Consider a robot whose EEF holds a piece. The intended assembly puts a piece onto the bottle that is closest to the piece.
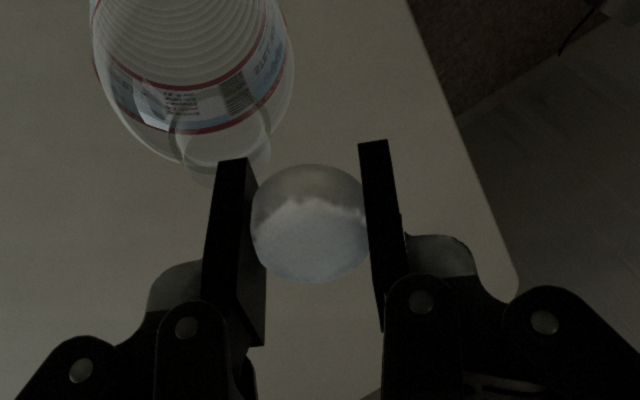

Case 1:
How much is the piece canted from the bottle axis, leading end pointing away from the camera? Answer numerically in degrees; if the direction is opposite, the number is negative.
9

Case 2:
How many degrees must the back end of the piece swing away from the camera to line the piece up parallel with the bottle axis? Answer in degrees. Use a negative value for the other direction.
9

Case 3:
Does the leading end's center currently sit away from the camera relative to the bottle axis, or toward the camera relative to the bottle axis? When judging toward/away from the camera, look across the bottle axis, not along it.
Away

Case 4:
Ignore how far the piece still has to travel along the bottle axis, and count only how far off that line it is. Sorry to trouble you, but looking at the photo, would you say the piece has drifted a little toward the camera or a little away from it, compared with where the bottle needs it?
away
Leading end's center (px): (311, 211)
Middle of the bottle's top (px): (228, 156)
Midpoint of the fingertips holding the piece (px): (308, 176)
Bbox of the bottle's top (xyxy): [183, 119, 271, 190]
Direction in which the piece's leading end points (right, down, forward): [-0.02, -0.62, 0.78]
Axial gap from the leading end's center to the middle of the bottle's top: 21.2 mm
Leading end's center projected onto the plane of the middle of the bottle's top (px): (287, 158)
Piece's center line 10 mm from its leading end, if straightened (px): (324, 240)
